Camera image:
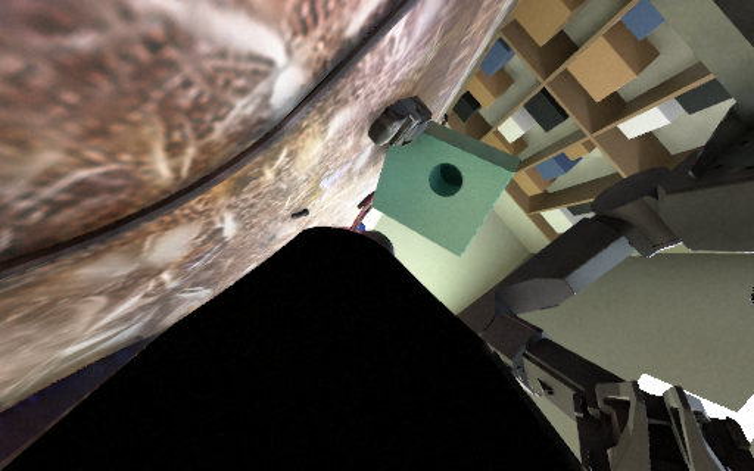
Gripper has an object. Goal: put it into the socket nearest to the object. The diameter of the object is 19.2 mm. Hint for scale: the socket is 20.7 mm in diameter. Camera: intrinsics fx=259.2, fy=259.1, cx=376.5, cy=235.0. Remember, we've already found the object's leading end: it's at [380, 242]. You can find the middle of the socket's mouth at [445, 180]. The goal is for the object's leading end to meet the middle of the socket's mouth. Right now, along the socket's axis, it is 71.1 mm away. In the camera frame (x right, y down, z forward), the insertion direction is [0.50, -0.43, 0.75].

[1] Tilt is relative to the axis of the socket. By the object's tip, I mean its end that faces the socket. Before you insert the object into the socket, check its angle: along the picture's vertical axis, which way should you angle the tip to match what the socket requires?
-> Down
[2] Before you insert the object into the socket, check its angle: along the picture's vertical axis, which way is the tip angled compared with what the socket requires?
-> Up
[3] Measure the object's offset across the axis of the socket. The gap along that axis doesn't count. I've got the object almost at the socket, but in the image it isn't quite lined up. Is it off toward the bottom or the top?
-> bottom
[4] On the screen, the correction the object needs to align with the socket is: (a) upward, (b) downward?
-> (a) upward
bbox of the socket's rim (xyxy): [428, 162, 462, 196]
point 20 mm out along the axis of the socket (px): [433, 190]
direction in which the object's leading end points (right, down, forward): [0.59, -0.64, 0.49]
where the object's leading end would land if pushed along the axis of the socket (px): [436, 190]
